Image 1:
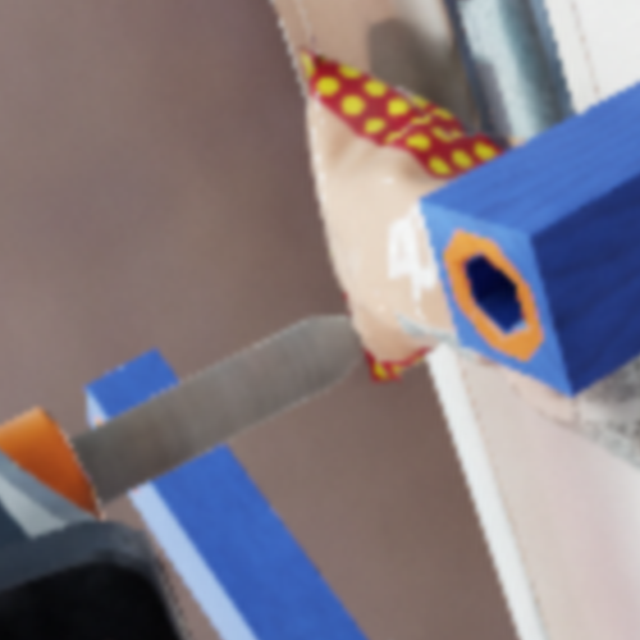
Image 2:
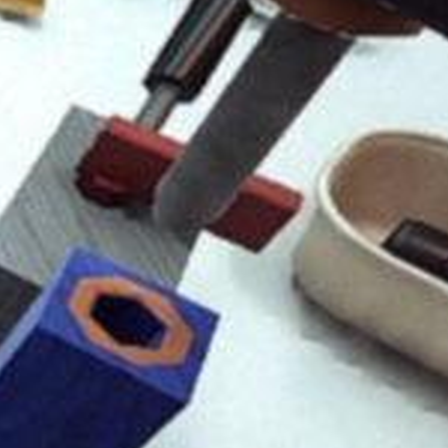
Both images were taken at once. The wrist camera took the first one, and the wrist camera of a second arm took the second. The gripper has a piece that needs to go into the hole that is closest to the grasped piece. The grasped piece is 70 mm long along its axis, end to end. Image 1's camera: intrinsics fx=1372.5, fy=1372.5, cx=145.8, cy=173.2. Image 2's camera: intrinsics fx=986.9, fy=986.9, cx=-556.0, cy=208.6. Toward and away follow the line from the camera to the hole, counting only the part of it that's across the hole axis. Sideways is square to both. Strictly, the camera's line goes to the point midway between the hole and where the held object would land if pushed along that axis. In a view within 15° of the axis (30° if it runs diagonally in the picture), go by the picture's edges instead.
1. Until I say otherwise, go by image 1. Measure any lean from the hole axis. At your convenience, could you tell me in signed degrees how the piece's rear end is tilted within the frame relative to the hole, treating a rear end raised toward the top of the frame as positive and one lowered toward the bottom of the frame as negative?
+2°

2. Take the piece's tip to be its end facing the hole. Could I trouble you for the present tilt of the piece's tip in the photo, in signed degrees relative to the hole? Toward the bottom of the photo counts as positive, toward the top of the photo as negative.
+2°

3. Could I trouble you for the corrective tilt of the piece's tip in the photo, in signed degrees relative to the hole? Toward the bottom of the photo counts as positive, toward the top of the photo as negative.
-2°

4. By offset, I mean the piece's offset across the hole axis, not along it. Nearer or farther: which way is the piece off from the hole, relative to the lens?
Farther

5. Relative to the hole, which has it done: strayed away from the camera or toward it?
away

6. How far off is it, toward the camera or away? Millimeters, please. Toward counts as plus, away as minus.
-2 mm

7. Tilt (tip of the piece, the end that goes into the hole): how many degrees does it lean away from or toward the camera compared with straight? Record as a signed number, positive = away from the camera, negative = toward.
-2°

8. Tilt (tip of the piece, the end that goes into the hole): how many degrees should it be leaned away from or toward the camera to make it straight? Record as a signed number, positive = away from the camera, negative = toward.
2°

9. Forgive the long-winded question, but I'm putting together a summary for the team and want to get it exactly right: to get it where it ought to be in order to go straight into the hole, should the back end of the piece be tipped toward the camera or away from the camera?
Toward

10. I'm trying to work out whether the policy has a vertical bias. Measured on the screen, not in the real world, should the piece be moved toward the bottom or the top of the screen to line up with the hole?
Bottom

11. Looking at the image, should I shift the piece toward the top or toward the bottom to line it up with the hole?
Shift it toward the bottom of the image.
